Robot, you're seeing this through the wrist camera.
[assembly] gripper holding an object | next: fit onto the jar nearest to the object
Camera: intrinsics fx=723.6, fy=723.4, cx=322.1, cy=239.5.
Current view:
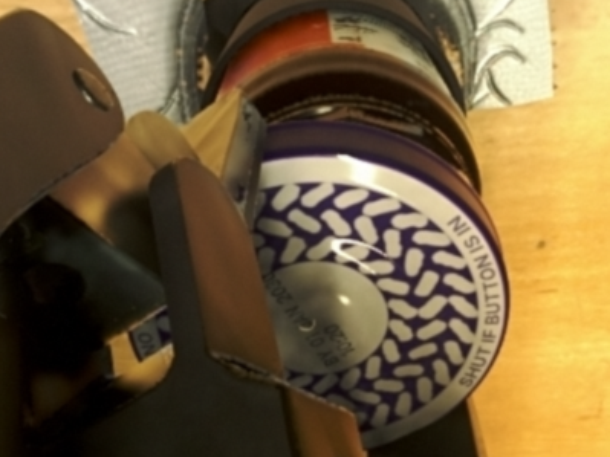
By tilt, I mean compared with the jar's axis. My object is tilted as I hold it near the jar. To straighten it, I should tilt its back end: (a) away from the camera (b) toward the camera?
b

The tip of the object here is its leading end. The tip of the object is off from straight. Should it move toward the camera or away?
away

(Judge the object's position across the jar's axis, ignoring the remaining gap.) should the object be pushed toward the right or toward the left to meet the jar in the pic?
toward the right

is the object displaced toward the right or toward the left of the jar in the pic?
toward the left

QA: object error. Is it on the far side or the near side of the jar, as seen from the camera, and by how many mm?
Near side, 6.6 mm

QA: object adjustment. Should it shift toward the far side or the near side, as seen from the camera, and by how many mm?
Far side, 6.6 mm

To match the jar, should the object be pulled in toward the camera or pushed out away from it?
Pushed out
